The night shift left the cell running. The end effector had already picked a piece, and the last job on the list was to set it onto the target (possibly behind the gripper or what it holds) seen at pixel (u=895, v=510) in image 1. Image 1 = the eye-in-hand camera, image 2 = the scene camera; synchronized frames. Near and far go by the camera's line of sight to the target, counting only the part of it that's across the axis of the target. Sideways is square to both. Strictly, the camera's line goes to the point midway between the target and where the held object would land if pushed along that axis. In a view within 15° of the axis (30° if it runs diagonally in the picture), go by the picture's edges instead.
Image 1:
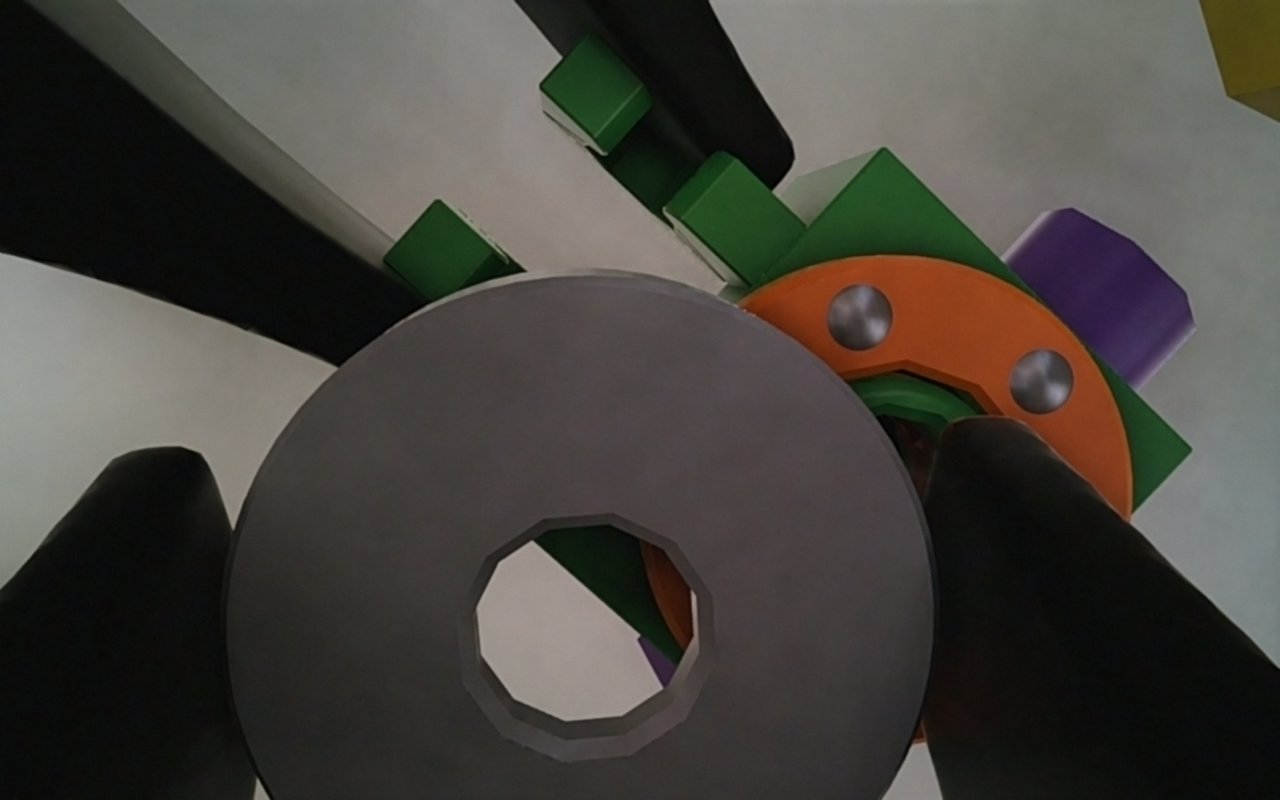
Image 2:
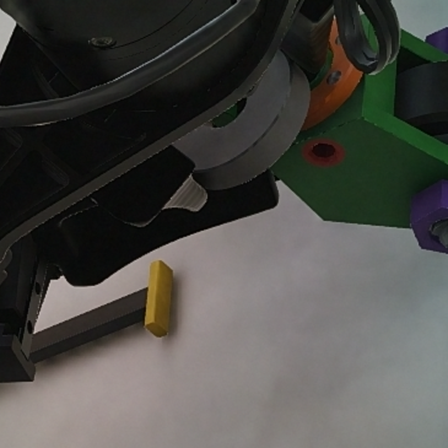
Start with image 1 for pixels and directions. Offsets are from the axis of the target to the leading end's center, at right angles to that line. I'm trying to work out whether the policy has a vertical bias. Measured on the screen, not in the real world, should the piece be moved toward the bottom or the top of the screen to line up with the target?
Top

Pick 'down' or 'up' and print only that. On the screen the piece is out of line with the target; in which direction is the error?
down

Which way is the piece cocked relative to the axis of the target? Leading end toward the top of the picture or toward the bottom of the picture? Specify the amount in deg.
Up, 3 degrees

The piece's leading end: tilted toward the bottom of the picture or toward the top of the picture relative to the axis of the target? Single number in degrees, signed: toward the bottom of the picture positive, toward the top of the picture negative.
-3
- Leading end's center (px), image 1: (583, 587)
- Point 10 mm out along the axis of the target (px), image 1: (936, 540)
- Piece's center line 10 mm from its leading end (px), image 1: (587, 636)
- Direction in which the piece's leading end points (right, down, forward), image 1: [-0.07, -0.16, 0.98]
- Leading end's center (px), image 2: (244, 125)
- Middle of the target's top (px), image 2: (299, 67)
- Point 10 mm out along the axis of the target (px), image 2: (280, 48)
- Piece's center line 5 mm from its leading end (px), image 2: (235, 115)
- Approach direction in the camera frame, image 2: [0.66, 0.53, 0.53]
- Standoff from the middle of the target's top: 4.4 mm
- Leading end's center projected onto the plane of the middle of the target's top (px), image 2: (253, 133)
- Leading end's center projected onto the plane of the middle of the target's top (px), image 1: (582, 571)
